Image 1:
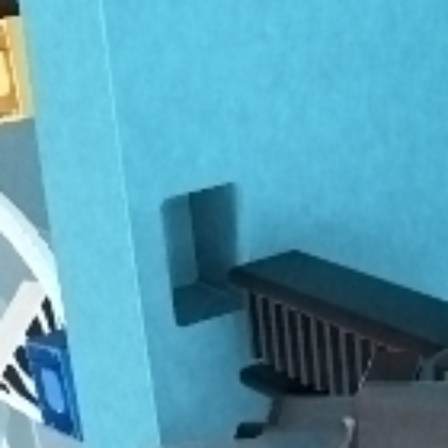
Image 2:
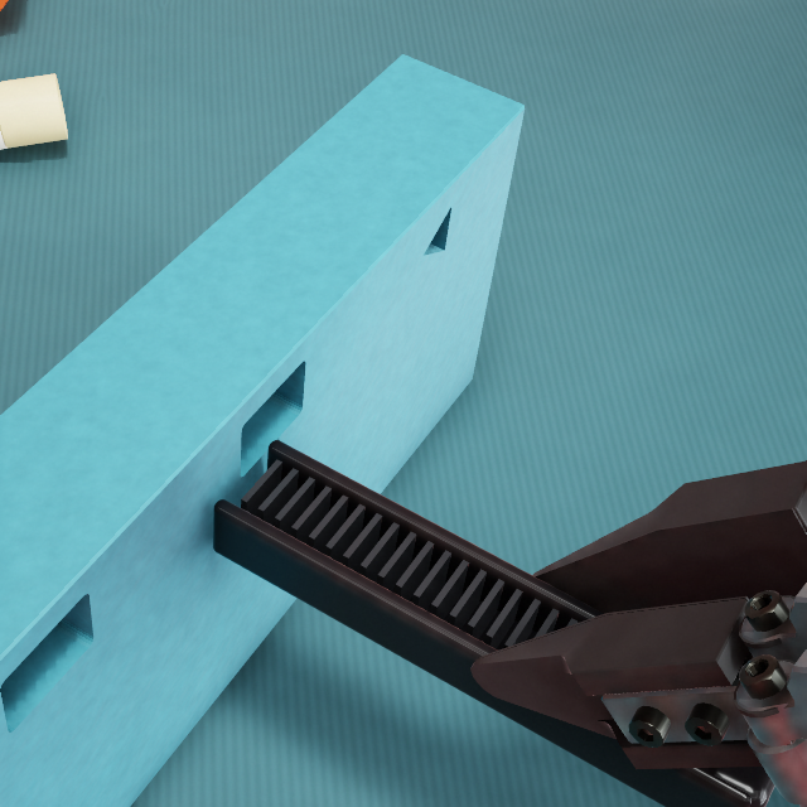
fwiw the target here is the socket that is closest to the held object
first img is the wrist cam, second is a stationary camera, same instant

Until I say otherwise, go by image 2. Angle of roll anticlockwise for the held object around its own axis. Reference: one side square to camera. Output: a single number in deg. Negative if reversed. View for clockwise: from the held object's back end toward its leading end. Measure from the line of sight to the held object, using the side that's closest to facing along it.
-34
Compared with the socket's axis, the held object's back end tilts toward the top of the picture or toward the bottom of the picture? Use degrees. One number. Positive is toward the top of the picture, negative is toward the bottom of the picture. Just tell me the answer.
-1
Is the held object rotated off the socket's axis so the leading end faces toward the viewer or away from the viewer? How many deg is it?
0 degrees
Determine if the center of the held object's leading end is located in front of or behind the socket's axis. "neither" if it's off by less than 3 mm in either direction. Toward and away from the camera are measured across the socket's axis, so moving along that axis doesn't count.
neither
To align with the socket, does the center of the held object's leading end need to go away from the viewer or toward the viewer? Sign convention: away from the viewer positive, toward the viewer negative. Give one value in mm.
0
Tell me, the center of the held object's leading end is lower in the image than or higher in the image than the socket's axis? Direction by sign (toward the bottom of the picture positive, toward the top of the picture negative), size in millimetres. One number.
15
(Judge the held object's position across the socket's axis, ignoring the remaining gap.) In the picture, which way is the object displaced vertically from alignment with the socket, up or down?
Down
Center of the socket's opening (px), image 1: (208, 254)
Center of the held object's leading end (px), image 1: (266, 315)
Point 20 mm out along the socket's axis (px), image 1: (278, 280)
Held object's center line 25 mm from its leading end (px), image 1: (359, 355)
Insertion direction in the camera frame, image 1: [-0.56, -0.26, 0.79]
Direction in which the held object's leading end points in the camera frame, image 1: [-0.57, -0.26, 0.78]
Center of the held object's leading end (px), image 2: (242, 493)
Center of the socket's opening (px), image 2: (273, 418)
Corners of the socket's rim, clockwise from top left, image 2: (306, 358), (302, 411), (240, 480), (241, 427)
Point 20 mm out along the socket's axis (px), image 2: (364, 466)
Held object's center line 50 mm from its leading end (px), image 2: (477, 622)
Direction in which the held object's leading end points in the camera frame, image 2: [-0.86, -0.44, 0.27]
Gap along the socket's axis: 2 mm
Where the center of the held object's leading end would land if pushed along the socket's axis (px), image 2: (235, 489)
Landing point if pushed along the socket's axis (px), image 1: (260, 313)
